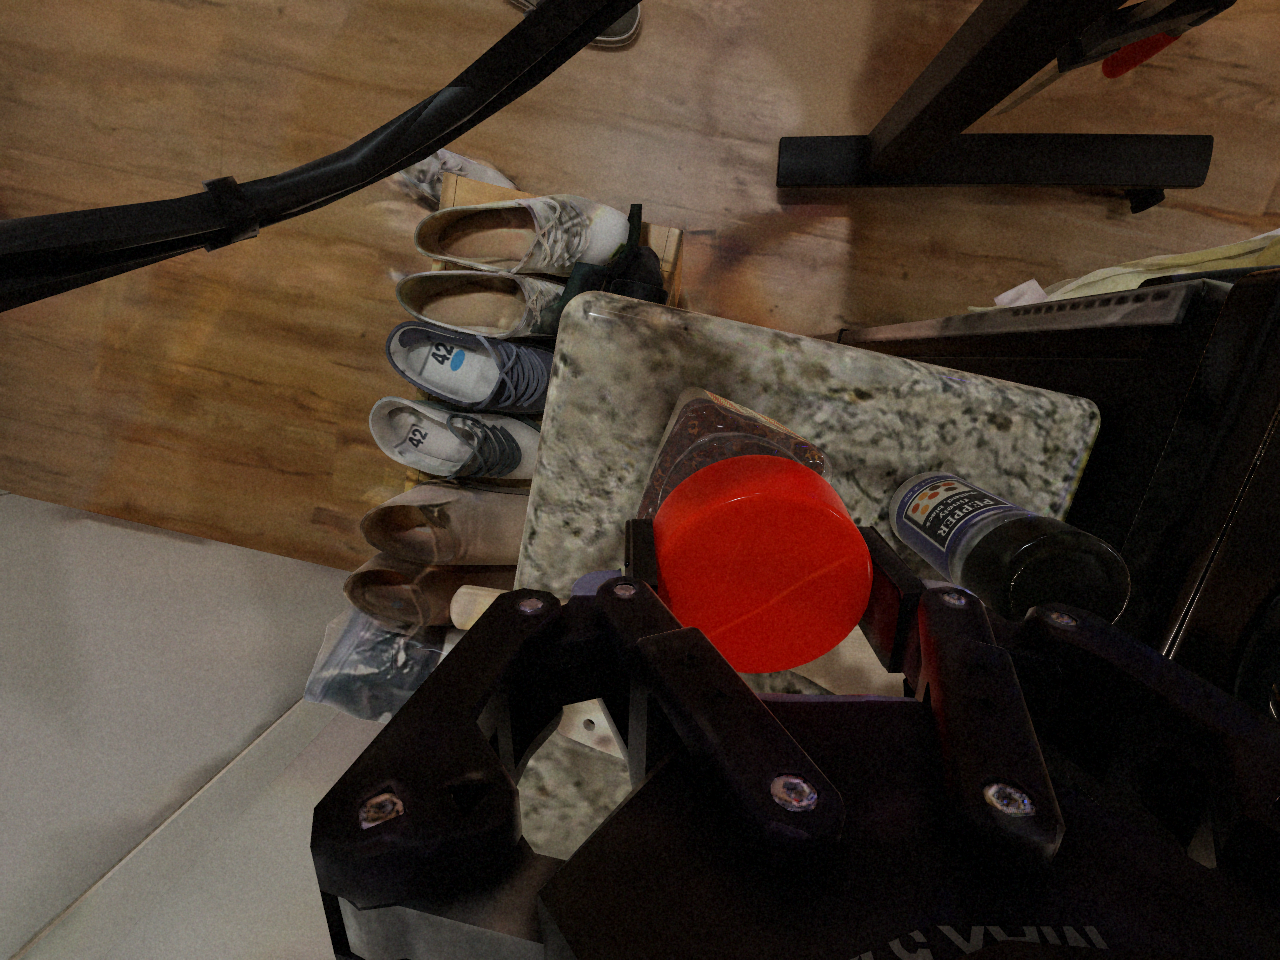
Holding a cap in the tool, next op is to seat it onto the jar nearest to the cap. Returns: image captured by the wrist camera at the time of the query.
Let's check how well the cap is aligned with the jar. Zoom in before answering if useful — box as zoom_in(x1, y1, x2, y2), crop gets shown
zoom_in(550, 330, 870, 650)
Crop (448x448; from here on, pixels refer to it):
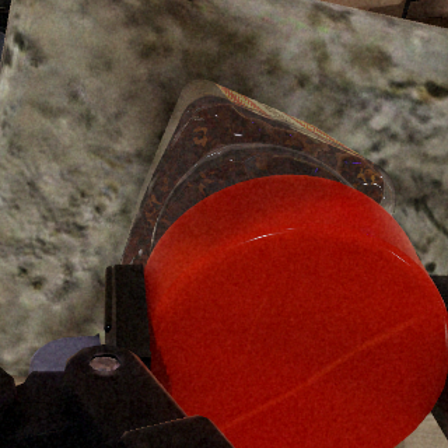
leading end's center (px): (277, 301)
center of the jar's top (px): (269, 279)
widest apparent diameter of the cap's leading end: 282 px
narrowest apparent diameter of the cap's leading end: 237 px
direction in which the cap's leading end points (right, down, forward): [0.01, -0.43, 0.90]
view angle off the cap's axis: 33 degrees
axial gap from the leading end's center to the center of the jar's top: 8.4 mm
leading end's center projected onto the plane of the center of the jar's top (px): (272, 289)

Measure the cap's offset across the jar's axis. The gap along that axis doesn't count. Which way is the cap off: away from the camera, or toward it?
away

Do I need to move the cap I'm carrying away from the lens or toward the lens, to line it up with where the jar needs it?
I need to move it toward the lens.

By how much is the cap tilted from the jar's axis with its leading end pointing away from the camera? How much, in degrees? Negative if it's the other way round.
-14

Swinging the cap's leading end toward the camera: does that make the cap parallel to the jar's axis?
no
